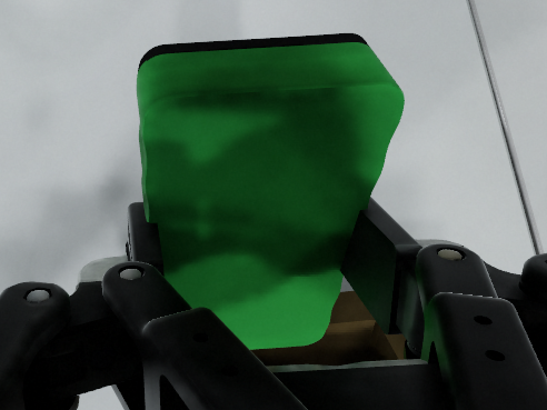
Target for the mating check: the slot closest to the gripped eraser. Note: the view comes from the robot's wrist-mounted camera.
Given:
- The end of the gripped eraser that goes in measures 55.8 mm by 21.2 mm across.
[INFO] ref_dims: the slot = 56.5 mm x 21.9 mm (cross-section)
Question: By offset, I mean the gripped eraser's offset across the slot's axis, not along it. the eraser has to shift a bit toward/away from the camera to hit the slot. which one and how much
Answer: toward, 0.7 mm
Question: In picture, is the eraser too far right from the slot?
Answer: No
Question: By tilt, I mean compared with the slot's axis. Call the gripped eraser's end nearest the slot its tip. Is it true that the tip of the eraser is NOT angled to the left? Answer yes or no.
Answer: no
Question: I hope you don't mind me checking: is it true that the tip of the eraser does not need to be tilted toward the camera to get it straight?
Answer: No
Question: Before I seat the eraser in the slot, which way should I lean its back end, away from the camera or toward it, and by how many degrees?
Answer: Away from the camera, by 7 degrees.
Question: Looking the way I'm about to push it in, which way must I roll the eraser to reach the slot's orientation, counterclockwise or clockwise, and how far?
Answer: Counterclockwise, 2°.
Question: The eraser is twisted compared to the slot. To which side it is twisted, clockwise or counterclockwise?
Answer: Clockwise
